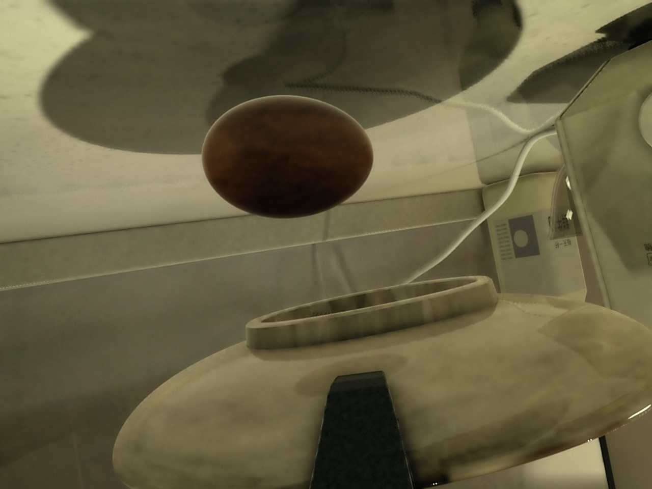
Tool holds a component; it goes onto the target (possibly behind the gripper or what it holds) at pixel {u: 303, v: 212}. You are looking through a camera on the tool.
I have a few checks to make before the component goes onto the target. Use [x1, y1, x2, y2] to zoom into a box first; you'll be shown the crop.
[260, 100, 610, 450]
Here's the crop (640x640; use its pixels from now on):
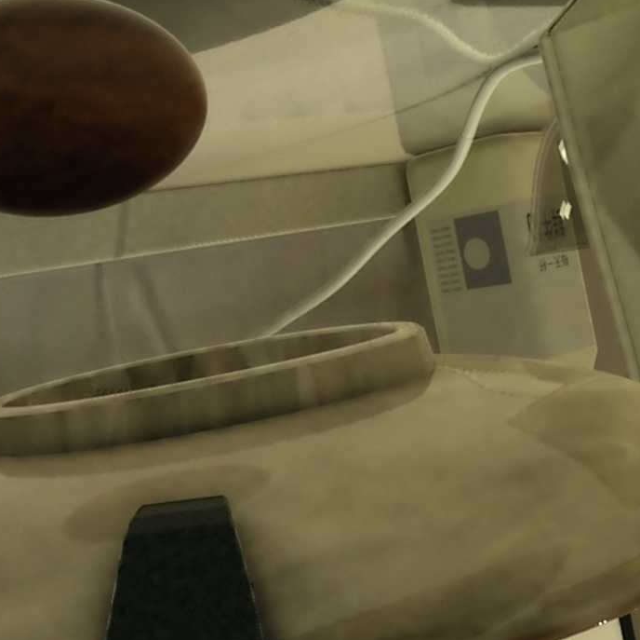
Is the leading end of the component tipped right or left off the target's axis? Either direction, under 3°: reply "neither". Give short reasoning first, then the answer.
Leading end at x=197, y=361
20 mm back along its center line: x=217, y=463
If it were straight, that would be at x=216, y=463
The difference has a component of 1.7 px right
At about 5.17 px/mm, that's 1.7 / 5.17 = 0.3 mm
Its rear end leans asin(0.3 / 20) = 1° that way, so its leading end points left
So: neither
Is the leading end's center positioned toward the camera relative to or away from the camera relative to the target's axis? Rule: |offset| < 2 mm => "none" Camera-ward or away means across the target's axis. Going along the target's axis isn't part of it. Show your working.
Leading end at x=197, y=361, target at x=79, y=206
Gap along the axis ≈ 33.2 mm
Pushed straight on, it lands at x=166, y=193
Its miss has a component of 3.0 px away from the camera
Scale that way ≈ 0.54 px/mm
Offset = 3.0 / 0.54 = 5.6 mm
So: Away
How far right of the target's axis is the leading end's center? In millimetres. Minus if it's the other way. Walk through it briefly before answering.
Leading end at x=197, y=361, target at x=79, y=206
Gap along the axis ≈ 33.2 mm
Pushed straight on, it lands at x=166, y=193
Its miss has a component of 88.2 px right
Scale that way ≈ 5.18 px/mm
Offset = 88.2 / 5.18 = 17.0 mm
So: 17.0
